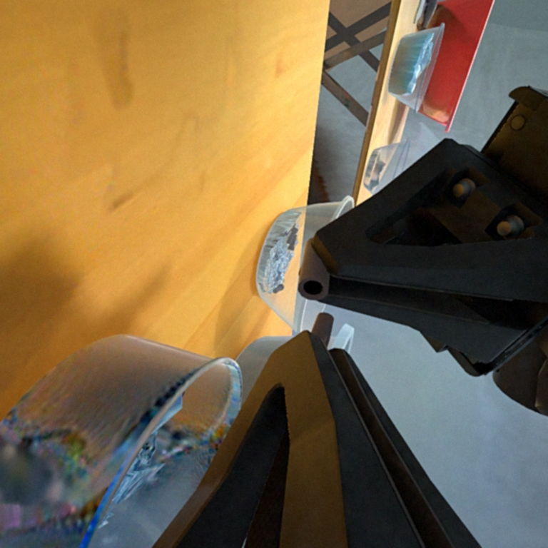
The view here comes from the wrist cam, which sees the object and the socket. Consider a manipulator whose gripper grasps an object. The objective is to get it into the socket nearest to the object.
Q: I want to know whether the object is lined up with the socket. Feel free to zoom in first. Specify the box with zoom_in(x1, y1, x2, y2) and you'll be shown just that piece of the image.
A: zoom_in(270, 250, 370, 350)
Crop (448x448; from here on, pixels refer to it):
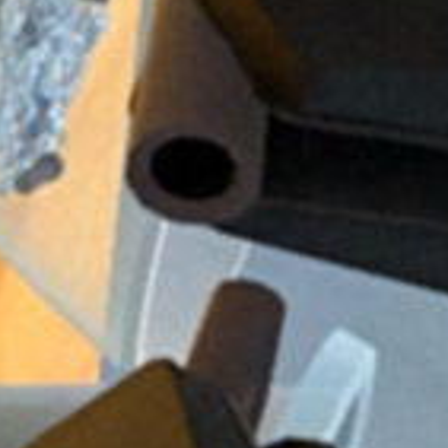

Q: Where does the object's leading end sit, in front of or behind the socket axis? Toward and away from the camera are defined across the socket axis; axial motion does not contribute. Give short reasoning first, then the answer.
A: Leading end at [249, 302], socket at [192, 175]
Gap along the axis ≈ 7.2 mm
Pushed straight in, it lands at [257, 221]
Its miss has a component of 37.1 px away from the viewer
Scale that way ≈ 12.09 px/mm
Offset = 37.1 / 12.09 = 3.1 mm
=> Behind

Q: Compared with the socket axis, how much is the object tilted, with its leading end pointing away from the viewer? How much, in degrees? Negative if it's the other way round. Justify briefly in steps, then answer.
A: Leading end at [249, 302]
10 mm back along its center line: [208, 442]
If it were straight, that would be at [236, 431]
The difference has a component of 17.5 px away from the viewer
At about 12.04 px/mm, that's 17.5 / 12.04 = 1.5 mm
Its rear end leans asin(1.5 / 10) = 9° that way, so its leading end points toward the viewer
=> -9

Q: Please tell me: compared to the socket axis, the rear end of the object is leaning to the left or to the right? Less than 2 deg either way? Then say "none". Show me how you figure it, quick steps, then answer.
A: Leading end at [249, 302]
10 mm back along its center line: [208, 442]
If it were straight, that would be at [236, 431]
The difference has a component of 26.2 px to the left
At about 18.34 px/mm, that's 26.2 / 18.34 = 1.4 mm
Its rear end leans asin(1.4 / 10) = 8° that way, so its leading end points to the right
=> Left
